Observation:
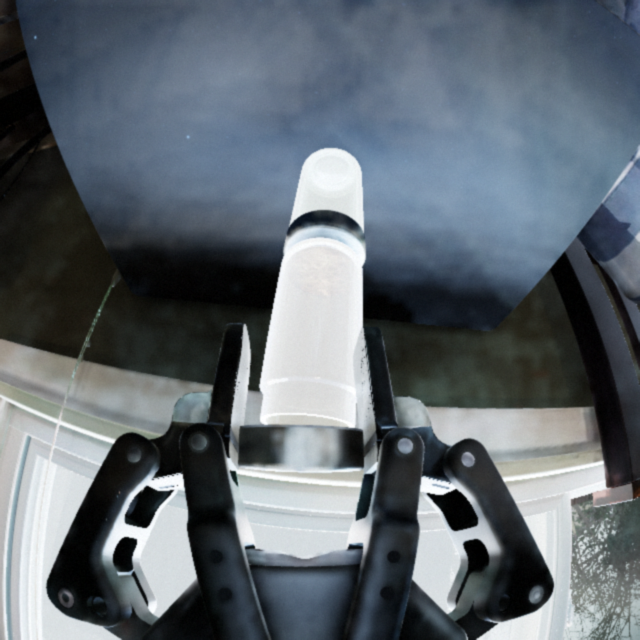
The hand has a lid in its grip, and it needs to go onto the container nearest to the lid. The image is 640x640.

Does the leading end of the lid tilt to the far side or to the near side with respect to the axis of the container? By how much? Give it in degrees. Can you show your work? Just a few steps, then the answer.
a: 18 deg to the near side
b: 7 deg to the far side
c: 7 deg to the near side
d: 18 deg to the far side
If it were straight, the lid would be seen about 78° from end-on
It's seen about 85° from end-on
Its back end leans 85 - 78 = 7° to the far side, so its leading end points to the near side
Answer: c
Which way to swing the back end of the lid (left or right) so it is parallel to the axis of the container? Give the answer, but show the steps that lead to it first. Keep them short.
Leading end at (300, 431)
10 mm back along its center line: (300, 459)
If it were straight, that would be at (297, 459)
The difference has a component of 2.4 px right
At about 2.94 px/mm, that's 2.4 / 2.94 = 0.8 mm
Its back end leans asin(0.8 / 10) = 5° that way, so its leading end points left
Answer: Left
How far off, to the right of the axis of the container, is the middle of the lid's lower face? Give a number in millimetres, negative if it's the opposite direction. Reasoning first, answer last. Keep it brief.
Leading end at (300, 431), container at (307, 426)
Gap along the axis ≈ 6.1 mm
Pushed straight on, it lands at (302, 414)
Its miss has a component of 6.1 px left
Scale that way ≈ 2.65 px/mm
Offset = 6.1 / 2.65 = 2.3 mm
Answer: -2.3
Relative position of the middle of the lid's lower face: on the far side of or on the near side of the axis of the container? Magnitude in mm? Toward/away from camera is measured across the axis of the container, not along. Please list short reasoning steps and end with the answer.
Leading end at (300, 431), container at (307, 426)
Gap along the axis ≈ 6.1 mm
Pushed straight on, it lands at (302, 414)
Its miss has a component of 10.6 px to the near side
Scale that way ≈ 0.64 px/mm
Offset = 10.6 / 0.64 = 16.6 mm
Answer: Near side, 16.6 mm
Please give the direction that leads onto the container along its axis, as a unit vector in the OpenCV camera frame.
[0.08, -0.84, 0.54]
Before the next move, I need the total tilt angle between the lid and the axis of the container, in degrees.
8 deg
